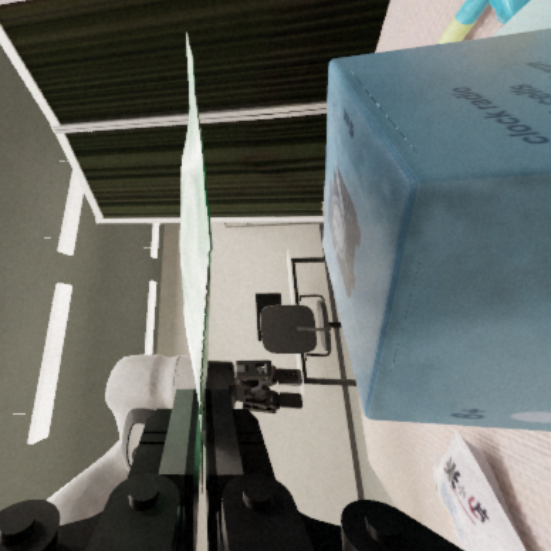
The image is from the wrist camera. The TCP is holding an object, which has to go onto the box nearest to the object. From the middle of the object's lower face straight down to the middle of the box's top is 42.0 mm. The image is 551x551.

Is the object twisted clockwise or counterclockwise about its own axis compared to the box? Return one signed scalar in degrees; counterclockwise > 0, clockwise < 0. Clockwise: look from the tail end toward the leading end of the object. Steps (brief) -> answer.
Across its leading end, its midline runs from (200, 185) to (212, 350)
Matched to the box, that would run from (200, 185) to (212, 349)
So it's rolled about 1° clockwise
=> -1

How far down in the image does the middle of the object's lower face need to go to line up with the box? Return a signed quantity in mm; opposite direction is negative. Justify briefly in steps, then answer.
Leading end at (204, 246), box at (344, 230)
Gap along the axis ≈ 42.0 mm
Pushed straight on, it lands at (351, 241)
Its miss has a component of 11.8 px down in the image
Scale that way ≈ 3.51 px/mm
Offset = 11.8 / 3.51 = 3.4 mm
=> -3.4

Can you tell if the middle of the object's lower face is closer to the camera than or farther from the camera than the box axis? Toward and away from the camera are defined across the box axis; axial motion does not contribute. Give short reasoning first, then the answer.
Leading end at (204, 246), box at (344, 230)
Gap along the axis ≈ 42.0 mm
Pushed straight on, it lands at (351, 241)
Its miss has a component of 5.6 px closer to the camera
Scale that way ≈ 0.73 px/mm
Offset = 5.6 / 0.73 = 7.7 mm
=> Closer

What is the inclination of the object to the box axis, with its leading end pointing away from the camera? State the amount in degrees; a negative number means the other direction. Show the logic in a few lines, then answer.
Leading end at (204, 246)
10 mm back along its center line: (172, 247)
If it were straight, that would be at (173, 247)
The difference has a component of 2.2 px closer to the camera
At about 0.94 px/mm, that's 2.2 / 0.94 = 2.3 mm
Its tail end leans asin(2.3 / 10) = 13° that way, so its leading end points farther from the camera
=> 13

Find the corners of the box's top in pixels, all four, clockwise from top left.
(326, 57), (412, 185), (363, 422), (321, 245)

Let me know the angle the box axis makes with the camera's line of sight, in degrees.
79°

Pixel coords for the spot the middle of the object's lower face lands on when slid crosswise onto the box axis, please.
(209, 235)

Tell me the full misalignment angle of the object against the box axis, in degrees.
14°
